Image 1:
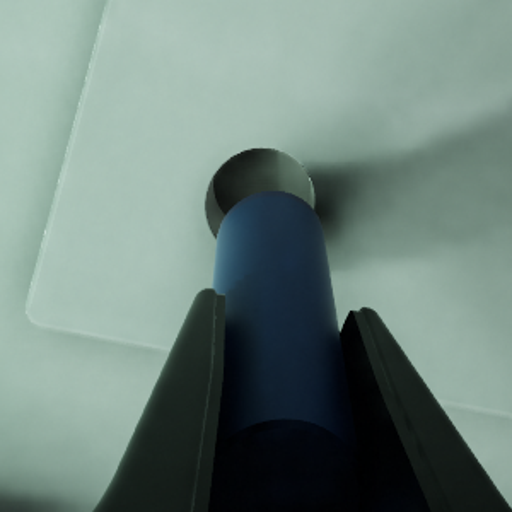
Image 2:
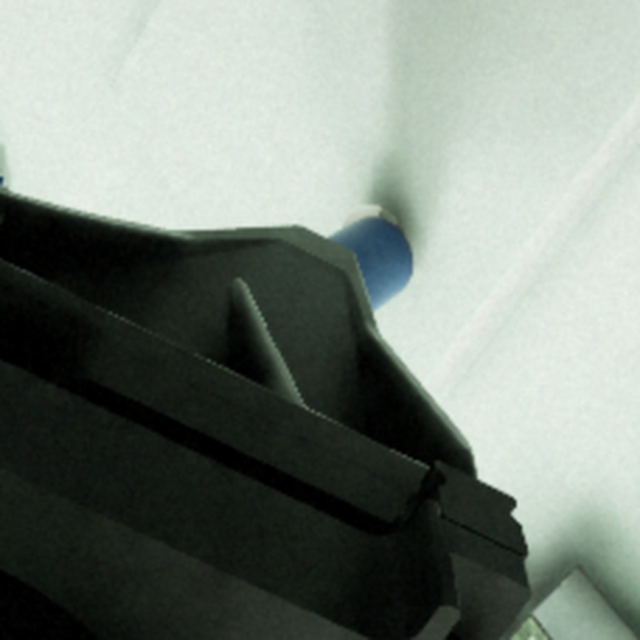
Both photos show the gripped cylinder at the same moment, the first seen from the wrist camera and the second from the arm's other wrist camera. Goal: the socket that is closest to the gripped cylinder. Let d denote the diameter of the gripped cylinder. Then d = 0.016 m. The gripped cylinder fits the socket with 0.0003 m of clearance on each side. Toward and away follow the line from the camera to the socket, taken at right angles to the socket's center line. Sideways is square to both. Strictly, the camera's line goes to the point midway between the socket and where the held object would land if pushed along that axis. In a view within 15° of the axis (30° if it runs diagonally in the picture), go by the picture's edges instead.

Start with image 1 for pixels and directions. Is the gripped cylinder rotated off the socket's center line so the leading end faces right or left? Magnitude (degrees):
left, 2 degrees
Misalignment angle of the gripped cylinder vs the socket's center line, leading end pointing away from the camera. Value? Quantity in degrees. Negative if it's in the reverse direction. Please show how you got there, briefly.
Leading end at (270, 240)
30 mm back along its center line: (274, 369)
If it were straight, that would be at (266, 325)
The difference has a component of 45.5 px away from the camera
At about 9.16 px/mm, that's 45.5 / 9.16 = 5.0 mm
Its back end leans asin(5.0 / 30) = 10° that way, so its leading end points towards the camera
=> -10
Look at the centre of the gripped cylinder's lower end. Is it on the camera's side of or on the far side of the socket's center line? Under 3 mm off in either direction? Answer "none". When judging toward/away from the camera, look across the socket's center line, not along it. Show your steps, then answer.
Image 1: leading end at (270, 240), socket at (260, 203)
Image 2: leading end at (377, 257), socket at (373, 247)
Let g be the gap along the axis, d the offset away from image 1's camera, and s the offset to the right in image 1
s ≈ 1.9 mm
In image 1 it looks 5.2 mm out along the axis: 0.26 g + 0.97 d - 0.03 s = 5.2
In image 2 it looks -0.2 mm out along the axis: 0.59 g - 0.51 d - 0.63 s = -0.2
Solving: g = 5.2 mm, d = 4.0 mm
=> far side
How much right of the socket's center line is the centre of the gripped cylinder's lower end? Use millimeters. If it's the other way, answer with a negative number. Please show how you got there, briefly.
Leading end at (270, 240), socket at (260, 203)
Gap along the axis ≈ 5.2 mm
Pushed straight in, it lands at (271, 230)
Its miss has a component of 12.5 px right
Scale that way ≈ 6.44 px/mm
Offset = 12.5 / 6.44 = 1.9 mm
=> 1.9
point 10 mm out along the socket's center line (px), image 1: (258, 222)
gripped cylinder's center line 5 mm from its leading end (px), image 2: (366, 263)
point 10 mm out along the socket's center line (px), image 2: (345, 257)
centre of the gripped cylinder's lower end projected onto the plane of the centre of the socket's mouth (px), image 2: (391, 252)
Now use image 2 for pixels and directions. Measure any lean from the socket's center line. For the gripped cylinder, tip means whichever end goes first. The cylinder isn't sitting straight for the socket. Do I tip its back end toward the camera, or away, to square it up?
Away
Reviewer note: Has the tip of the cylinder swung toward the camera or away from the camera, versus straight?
The tip has swung 8° away from the camera.
